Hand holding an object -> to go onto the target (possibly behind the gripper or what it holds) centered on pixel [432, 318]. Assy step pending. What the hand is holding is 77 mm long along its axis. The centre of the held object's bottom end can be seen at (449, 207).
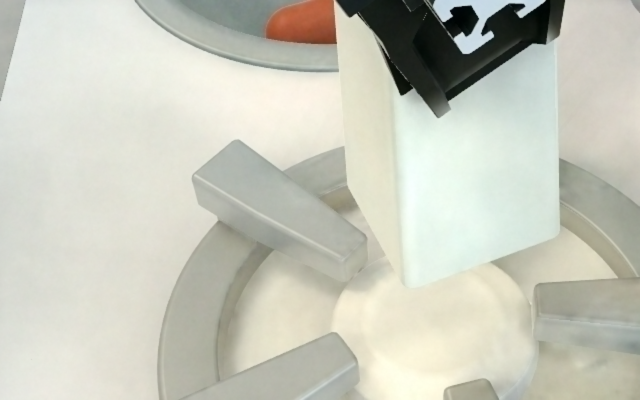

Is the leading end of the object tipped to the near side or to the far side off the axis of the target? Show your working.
If it were straight, the object would be seen about 40° from end-on
It's seen about 43° from end-on
Its top leans 43 - 40 = 3° to the far side, so its leading end points to the near side
Final answer: near side
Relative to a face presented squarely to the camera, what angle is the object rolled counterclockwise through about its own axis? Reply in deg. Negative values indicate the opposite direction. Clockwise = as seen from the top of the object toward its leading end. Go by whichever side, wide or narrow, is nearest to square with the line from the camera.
23
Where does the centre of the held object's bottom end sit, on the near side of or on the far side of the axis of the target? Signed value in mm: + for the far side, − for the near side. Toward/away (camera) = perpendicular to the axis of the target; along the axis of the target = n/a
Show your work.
Leading end at (449, 207), target at (432, 318)
Gap along the axis ≈ 38.6 mm
Pushed straight on, it lands at (446, 315)
Its miss has a component of 2.9 px to the far side
Scale that way ≈ 3.58 px/mm
Offset = 2.9 / 3.58 = 0.8 mm
Final answer: 0.8
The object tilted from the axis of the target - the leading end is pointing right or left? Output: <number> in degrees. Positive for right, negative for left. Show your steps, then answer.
Leading end at (449, 207)
20 mm back along its center line: (446, 135)
If it were straight, that would be at (451, 139)
The difference has a component of 5.2 px left
At about 5.31 px/mm, that's 5.2 / 5.31 = 1.0 mm
Its top leans asin(1.0 / 20) = 3° that way, so its leading end points right
Final answer: 3
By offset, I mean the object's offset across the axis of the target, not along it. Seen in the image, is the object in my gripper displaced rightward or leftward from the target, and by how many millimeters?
Rightward, 3.2 mm
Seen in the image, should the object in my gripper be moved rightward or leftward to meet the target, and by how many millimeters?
Leftward, 3.2 mm
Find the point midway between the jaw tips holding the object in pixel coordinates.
(455, 17)
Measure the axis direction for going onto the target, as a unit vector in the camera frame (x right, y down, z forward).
[0.08, 0.65, 0.75]
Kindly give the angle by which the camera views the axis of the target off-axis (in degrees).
34°
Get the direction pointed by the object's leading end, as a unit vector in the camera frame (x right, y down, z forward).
[0.12, 0.69, 0.71]
